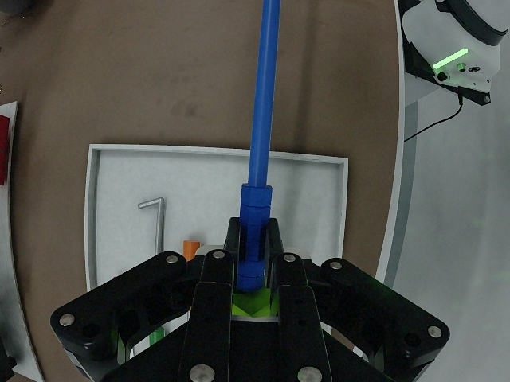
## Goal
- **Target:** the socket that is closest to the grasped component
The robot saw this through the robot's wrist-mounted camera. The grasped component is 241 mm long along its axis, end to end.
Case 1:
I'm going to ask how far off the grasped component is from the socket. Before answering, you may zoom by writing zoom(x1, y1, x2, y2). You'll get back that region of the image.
zoom(200, 190, 330, 320)
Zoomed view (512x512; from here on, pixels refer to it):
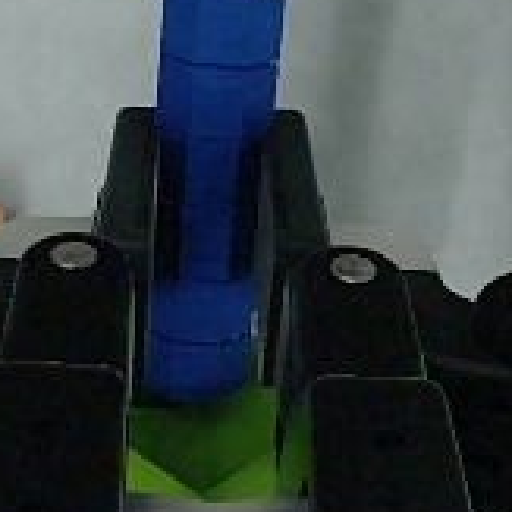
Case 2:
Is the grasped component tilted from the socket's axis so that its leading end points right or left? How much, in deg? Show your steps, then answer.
Leading end at (191, 375)
50 mm back along its center line: (218, 53)
If it were straight, that would be at (211, 59)
The difference has a component of 7.1 px right
At about 7.45 px/mm, that's 7.1 / 7.45 = 1.0 mm
Its back end leans asin(1.0 / 50) = 1° that way, so its leading end points left
=> left, 1°
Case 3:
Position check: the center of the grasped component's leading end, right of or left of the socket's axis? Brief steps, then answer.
Leading end at (191, 375), socket at (153, 373)
Gap along the axis ≈ 1.3 mm
Pushed straight in, it lands at (191, 382)
Its miss has a component of 38.8 px right
Scale that way ≈ 6.59 px/mm
Offset = 38.8 / 6.59 = 5.9 mm
=> right
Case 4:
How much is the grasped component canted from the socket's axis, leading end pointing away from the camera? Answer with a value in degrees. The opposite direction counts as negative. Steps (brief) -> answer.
If it were straight, the grasped component would be seen about 56° from end-on
It's seen about 60° from end-on
Its back end leans 60 - 56 = 4° away from the camera, so its leading end points toward the camera
=> -4
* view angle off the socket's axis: 56°
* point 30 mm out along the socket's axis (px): (160, 197)
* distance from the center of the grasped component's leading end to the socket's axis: 6.2 mm
